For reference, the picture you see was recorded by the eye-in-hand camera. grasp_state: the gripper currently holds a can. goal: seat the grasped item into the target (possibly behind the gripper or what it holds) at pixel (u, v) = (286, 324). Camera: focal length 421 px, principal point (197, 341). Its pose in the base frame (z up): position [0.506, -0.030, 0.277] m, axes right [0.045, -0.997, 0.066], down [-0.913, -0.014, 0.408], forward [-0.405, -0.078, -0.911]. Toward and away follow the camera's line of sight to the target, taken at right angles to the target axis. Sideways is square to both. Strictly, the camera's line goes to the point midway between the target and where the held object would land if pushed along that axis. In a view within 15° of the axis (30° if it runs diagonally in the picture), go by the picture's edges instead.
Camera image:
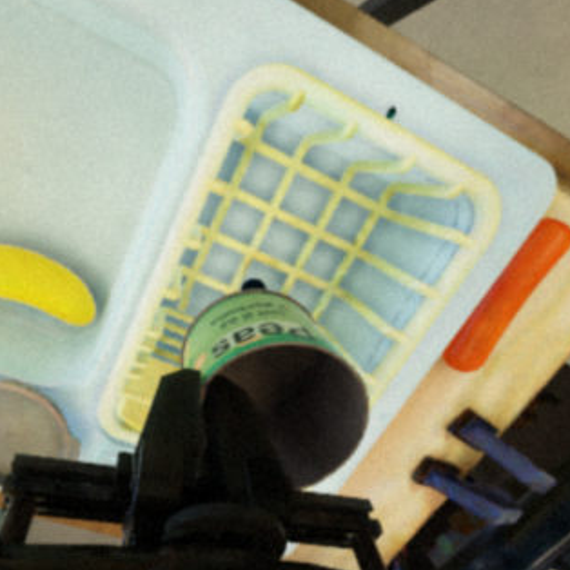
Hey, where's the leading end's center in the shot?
(251, 357)
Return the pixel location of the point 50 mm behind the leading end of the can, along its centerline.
(276, 417)
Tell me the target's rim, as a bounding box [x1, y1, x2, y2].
[104, 70, 499, 489]
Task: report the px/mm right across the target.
2.2
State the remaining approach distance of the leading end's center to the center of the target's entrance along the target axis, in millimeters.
3.1 mm
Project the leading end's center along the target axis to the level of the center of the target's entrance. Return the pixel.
(250, 354)
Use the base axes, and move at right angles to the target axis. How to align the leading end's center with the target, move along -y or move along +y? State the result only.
-y
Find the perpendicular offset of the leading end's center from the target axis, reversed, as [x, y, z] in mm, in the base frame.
[15.3, -15.5, 0.0]
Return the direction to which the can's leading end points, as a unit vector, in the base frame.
[-0.01, 0.00, -1.00]
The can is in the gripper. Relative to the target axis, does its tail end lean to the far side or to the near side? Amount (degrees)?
near side, 0.6°
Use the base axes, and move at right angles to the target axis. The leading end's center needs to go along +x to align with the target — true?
yes
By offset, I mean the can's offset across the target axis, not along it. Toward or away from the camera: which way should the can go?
Toward the camera
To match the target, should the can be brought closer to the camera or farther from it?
Closer
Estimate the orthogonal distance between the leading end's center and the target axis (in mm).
21.8 mm
